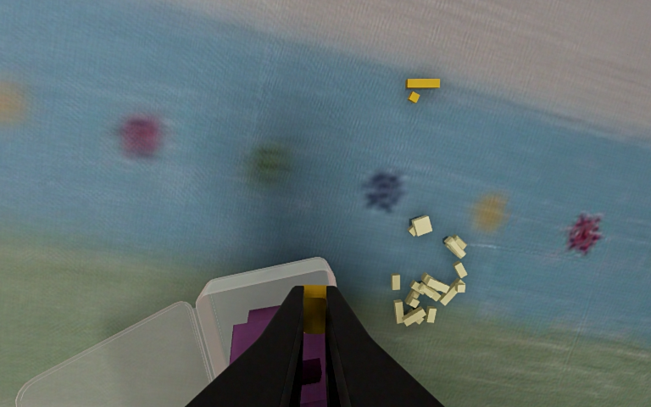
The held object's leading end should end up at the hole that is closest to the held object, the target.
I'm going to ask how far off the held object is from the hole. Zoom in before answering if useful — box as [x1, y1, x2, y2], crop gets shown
[230, 247, 390, 407]
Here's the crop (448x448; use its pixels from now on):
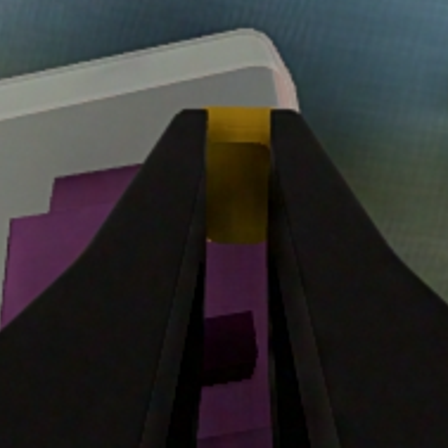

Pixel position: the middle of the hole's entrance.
(204,351)

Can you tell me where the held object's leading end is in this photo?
(237,231)

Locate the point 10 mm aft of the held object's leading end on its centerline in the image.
(238,165)

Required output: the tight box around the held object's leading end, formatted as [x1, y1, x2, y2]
[201, 215, 273, 248]

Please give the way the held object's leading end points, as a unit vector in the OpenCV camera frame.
[-0.03, 0.88, 0.48]

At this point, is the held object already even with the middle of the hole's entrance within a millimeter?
no

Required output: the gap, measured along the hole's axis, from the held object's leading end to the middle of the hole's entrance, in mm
17.5

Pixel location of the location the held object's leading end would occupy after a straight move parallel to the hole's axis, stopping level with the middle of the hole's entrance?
(250,333)

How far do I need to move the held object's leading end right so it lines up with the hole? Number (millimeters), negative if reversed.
-5.8

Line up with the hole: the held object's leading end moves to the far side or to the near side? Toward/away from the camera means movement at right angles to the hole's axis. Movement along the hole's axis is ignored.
near side

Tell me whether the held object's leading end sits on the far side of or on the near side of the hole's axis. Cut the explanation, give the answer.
far side

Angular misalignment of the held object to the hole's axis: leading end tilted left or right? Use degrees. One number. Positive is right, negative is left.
-6

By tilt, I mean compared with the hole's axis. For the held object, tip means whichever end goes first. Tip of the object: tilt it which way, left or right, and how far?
6° to the right
